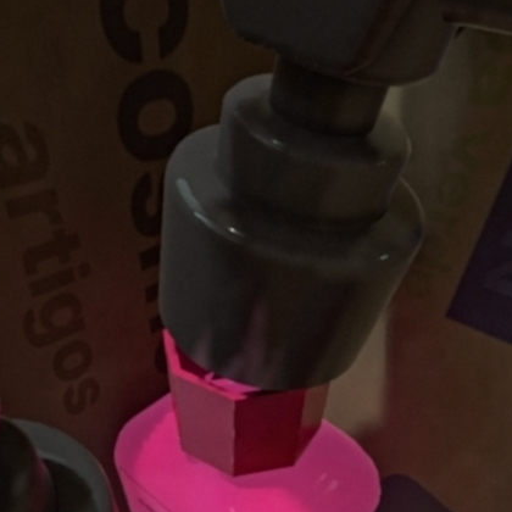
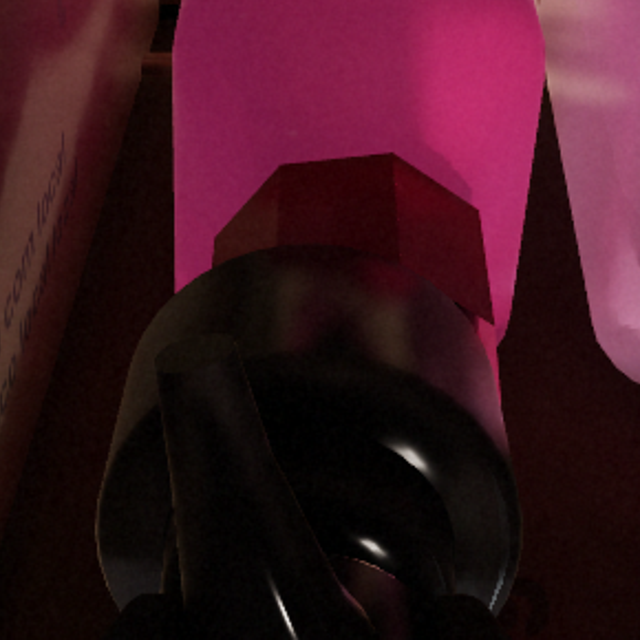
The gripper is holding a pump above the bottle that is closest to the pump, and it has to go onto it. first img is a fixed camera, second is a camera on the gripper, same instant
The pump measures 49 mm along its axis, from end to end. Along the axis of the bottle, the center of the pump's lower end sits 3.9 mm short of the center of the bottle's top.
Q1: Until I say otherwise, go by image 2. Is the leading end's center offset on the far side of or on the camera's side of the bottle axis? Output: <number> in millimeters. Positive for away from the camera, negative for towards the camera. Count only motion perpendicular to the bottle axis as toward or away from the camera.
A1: 0
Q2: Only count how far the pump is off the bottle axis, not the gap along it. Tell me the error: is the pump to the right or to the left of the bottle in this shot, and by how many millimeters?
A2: To the left, 4 millimeters
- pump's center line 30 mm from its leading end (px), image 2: [307, 609]
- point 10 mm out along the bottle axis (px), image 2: [355, 459]
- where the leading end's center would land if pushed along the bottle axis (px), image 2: [310, 387]
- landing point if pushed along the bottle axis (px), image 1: [262, 328]
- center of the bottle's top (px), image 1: [248, 339]
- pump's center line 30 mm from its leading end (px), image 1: [320, 115]
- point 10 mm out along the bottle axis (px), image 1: [250, 287]
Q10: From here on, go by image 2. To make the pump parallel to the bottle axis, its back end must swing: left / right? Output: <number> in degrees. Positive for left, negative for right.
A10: 0
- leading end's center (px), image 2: [310, 414]
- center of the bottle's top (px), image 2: [354, 386]
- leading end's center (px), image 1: [263, 309]
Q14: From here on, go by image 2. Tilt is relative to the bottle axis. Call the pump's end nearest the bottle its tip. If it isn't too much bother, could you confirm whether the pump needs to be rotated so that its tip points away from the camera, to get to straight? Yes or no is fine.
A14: No
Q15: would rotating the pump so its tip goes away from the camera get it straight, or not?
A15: no
